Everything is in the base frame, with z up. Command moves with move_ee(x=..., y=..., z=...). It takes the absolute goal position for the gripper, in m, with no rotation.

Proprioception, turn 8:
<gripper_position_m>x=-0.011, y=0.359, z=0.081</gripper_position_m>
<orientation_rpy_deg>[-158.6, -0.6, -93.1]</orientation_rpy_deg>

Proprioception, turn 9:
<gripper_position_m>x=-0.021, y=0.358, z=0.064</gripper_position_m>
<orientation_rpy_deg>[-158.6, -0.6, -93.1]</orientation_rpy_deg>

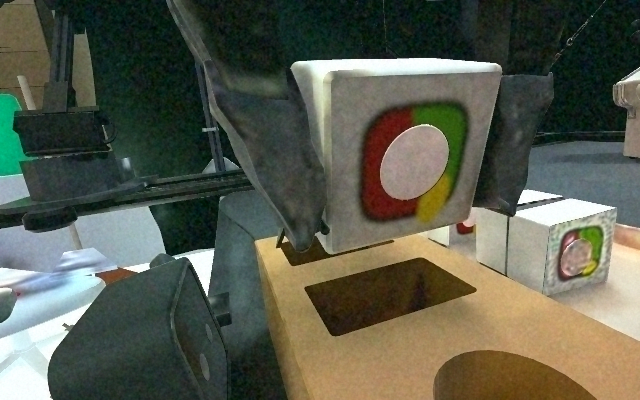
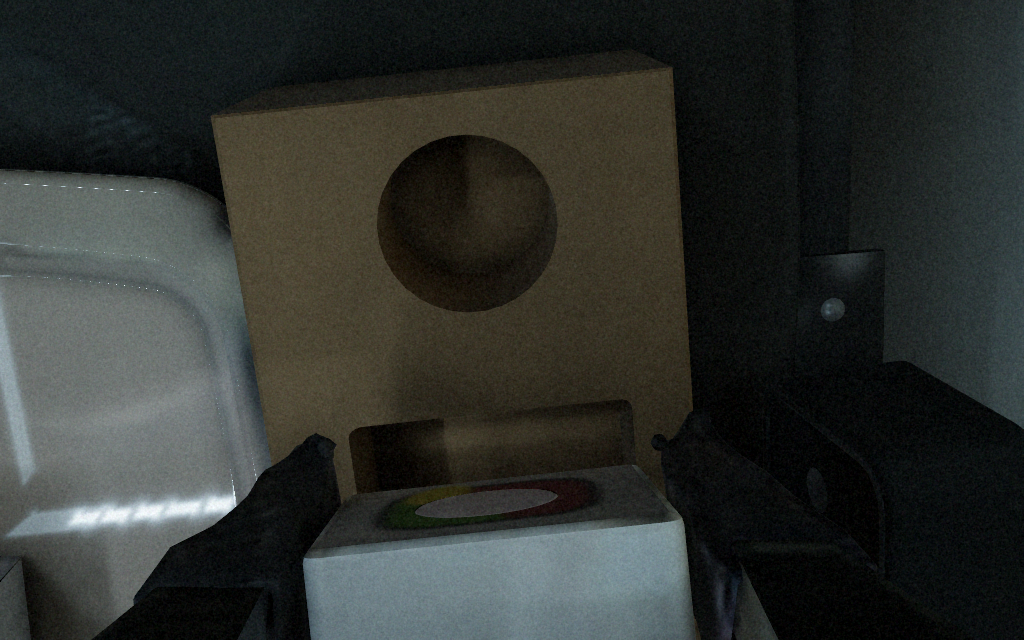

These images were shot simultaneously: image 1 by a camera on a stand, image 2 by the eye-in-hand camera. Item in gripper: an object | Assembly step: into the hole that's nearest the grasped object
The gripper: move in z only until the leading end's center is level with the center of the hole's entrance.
move_ee(x=-0.021, y=0.358, z=0.043)
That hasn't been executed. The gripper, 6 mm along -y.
move_ee(x=-0.021, y=0.352, z=0.064)
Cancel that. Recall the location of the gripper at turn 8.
x=-0.011, y=0.359, z=0.081
